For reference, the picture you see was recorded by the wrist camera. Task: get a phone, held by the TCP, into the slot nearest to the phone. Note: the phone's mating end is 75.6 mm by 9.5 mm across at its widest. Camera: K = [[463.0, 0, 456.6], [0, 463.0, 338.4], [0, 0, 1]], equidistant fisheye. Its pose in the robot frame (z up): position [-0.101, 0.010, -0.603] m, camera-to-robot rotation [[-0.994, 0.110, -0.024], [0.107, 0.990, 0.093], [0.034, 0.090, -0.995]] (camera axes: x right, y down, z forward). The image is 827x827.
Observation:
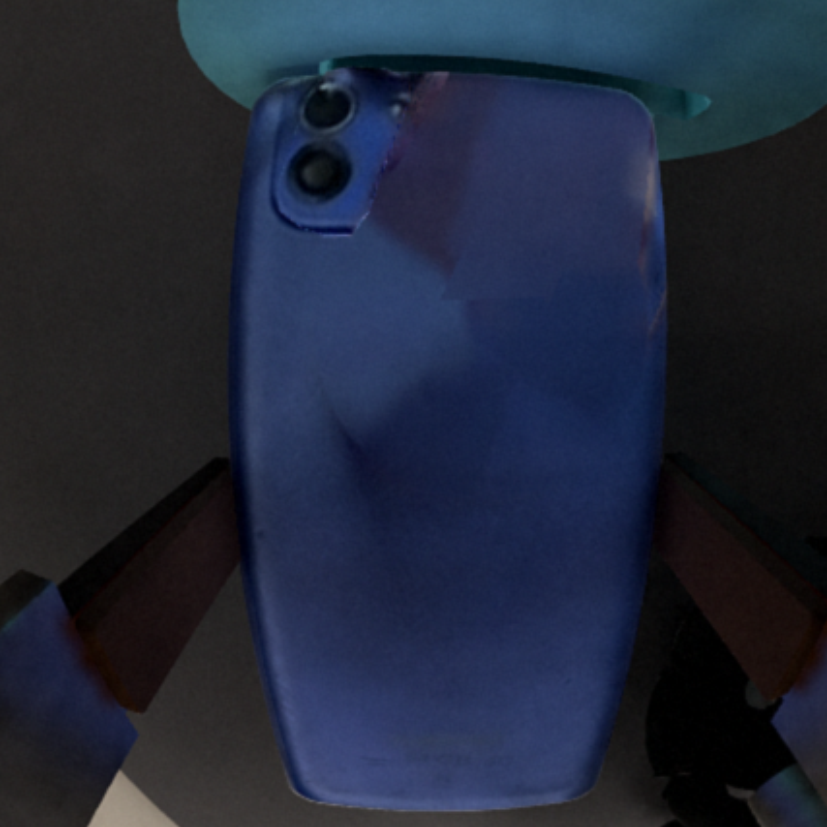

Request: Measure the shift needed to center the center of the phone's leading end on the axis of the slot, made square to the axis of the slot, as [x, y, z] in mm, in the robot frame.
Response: [-13.8, 1.9, -4.6]
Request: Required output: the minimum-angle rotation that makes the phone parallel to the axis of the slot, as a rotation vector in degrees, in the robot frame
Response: [-6, 1, -1]
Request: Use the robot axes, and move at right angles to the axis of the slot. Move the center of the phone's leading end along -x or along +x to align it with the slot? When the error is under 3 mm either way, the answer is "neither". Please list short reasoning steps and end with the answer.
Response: Move right ≈ 13.4 mm, along [-0.99, 0.14, 0.10]
Move to the far side ≈ 5.9 mm, along [-0.10, 0.01, -1.00]
x: 13.4 × -0.99 + 5.9 × -0.1 = -13.9 mm
=> -x
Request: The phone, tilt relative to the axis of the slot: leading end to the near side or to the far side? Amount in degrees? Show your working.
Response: If it were straight, the phone would be seen about 63° from end-on
It's seen about 56° from end-on
Its back end leans 63 - 56 = 7° to the near side, so its leading end points to the far side
=> far side, 7 degrees
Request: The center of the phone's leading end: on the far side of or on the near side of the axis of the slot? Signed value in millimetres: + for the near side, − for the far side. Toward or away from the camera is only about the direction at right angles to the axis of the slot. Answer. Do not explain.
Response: 5.9
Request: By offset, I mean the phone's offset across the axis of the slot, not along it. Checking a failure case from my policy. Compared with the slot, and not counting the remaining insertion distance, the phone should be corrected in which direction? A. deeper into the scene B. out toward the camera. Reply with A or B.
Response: A
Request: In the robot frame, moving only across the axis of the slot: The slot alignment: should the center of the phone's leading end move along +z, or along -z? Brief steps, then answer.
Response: Move right ≈ 13.4 mm, along [-0.99, 0.14, 0.10]
Move to the far side ≈ 5.9 mm, along [-0.10, 0.01, -1.00]
z: 13.4 × 0.1 + 5.9 × -1.0 = -4.6 mm
=> -z
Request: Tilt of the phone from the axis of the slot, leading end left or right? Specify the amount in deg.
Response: left, 1 degree
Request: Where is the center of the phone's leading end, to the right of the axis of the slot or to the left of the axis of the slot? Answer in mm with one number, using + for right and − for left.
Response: -13.4
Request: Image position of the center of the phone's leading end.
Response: (455, 77)
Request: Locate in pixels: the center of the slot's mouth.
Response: (525, 79)
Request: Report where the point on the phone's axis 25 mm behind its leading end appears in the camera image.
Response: (452, 201)
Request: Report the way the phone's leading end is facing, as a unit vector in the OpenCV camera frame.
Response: [0.02, -1.00, 0.02]
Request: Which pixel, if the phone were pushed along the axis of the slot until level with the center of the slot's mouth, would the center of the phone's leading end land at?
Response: (455, 63)
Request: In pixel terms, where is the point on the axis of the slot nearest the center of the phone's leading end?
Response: (525, 92)
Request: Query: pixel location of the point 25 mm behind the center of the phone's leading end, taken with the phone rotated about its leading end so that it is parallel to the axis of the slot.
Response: (450, 205)
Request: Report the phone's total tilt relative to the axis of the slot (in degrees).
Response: 6 degrees
